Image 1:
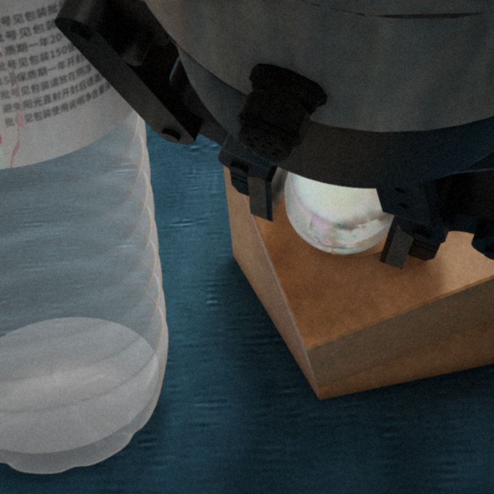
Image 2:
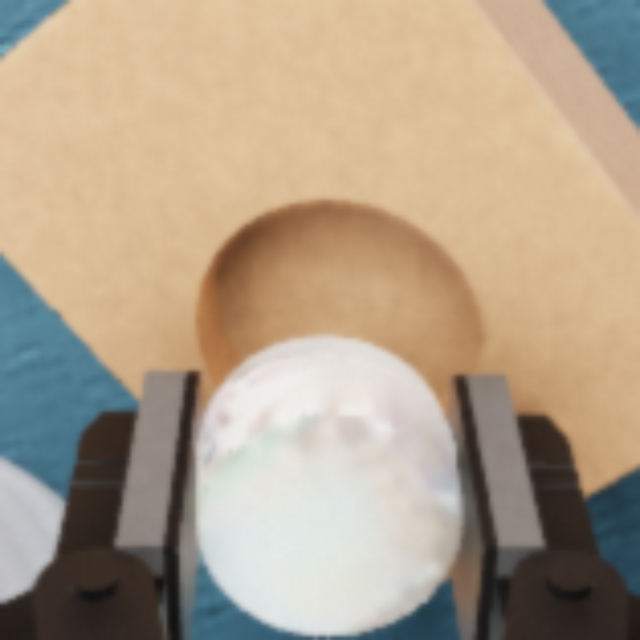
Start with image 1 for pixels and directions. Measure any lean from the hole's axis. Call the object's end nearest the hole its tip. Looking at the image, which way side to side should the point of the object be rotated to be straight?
Right
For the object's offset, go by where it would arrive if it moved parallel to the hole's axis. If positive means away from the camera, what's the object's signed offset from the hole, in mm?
-8.0 mm
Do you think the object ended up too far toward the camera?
Yes
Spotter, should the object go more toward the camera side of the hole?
No
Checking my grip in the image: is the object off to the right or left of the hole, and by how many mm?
Left, 4.0 mm
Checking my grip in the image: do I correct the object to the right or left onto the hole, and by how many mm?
Right, 4.0 mm
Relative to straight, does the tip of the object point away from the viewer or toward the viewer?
away
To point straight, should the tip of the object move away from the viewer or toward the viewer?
toward
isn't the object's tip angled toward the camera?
no
